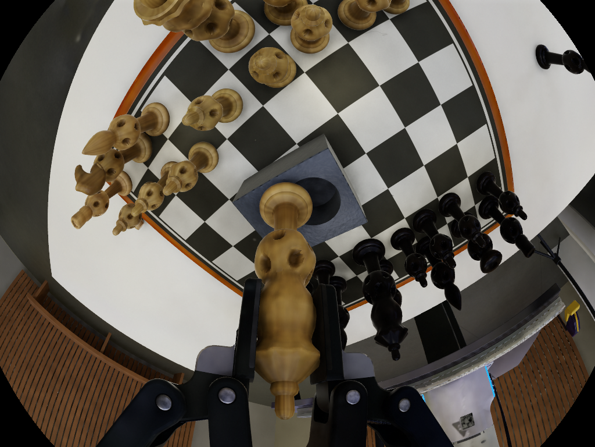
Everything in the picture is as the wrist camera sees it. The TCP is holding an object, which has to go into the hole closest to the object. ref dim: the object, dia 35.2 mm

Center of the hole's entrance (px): (313,202)
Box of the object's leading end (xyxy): [260, 181, 311, 226]
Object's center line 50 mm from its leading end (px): (286,256)
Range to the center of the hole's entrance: 15.7 cm
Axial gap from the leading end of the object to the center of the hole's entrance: 5 mm
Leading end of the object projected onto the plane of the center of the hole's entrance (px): (286,201)
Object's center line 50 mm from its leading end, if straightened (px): (278,257)
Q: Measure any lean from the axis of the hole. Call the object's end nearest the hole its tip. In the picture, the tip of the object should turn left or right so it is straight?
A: right
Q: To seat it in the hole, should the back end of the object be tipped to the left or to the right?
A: left
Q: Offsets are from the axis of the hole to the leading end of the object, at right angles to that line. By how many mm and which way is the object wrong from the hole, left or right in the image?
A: 18 mm left
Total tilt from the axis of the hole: 4.4 degrees
